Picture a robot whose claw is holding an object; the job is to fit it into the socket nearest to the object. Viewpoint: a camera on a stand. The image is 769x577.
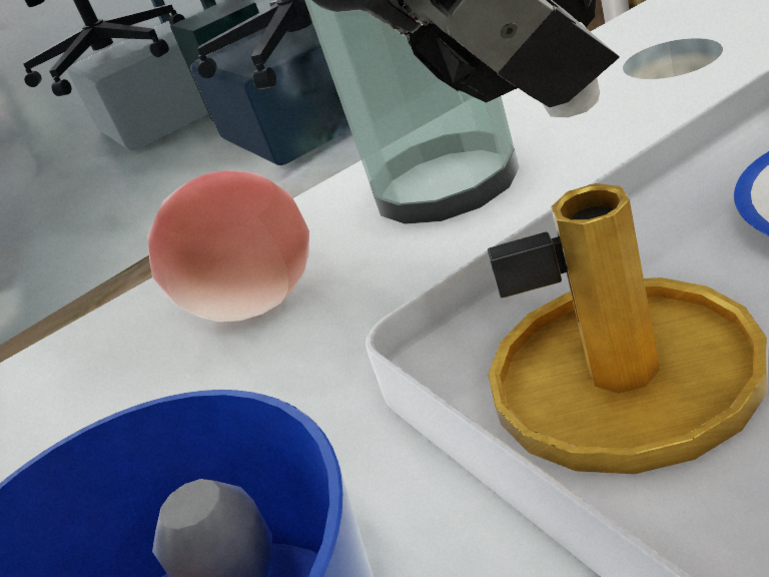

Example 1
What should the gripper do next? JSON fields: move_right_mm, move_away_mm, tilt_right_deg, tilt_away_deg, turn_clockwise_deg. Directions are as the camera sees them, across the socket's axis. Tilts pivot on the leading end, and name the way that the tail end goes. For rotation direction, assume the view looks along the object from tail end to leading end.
{"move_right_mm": -0.7, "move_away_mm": 2.1, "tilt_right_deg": 0, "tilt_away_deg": 1, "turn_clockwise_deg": 0}
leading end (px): (572, 106)
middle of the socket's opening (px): (589, 202)
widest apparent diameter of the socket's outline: 63 px
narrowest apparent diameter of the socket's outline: 30 px
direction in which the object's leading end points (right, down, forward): [0.30, 0.80, 0.52]
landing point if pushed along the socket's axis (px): (592, 205)
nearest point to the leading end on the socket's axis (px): (569, 104)
